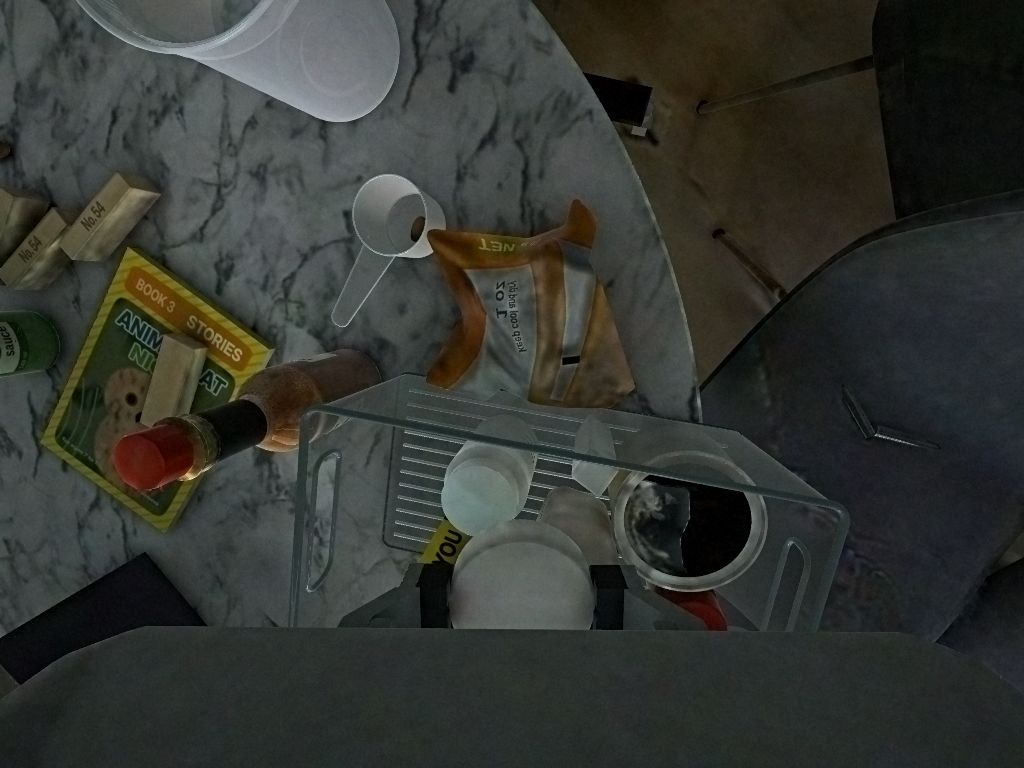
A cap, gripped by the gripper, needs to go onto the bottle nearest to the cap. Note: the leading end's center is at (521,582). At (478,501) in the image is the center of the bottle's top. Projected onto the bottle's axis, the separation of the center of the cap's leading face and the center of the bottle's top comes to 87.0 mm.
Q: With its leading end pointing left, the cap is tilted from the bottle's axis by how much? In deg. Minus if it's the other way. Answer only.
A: 7
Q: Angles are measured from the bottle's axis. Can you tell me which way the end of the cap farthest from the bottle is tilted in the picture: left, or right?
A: Right
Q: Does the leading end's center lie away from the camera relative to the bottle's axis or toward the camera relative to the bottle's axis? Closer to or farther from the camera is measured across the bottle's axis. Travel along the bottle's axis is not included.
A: Toward
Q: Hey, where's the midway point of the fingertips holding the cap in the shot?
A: (521,581)
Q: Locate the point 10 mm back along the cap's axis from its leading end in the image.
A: (521,600)
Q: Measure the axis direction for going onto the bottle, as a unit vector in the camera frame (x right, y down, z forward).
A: [0.14, -0.19, 0.97]
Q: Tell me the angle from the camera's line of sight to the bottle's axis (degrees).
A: 27 degrees
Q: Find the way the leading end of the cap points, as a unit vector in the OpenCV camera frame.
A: [0.01, -0.20, 0.98]
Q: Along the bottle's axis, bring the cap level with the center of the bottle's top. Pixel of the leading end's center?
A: (542,483)
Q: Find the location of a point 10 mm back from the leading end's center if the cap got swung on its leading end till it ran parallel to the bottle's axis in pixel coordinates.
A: (517,600)
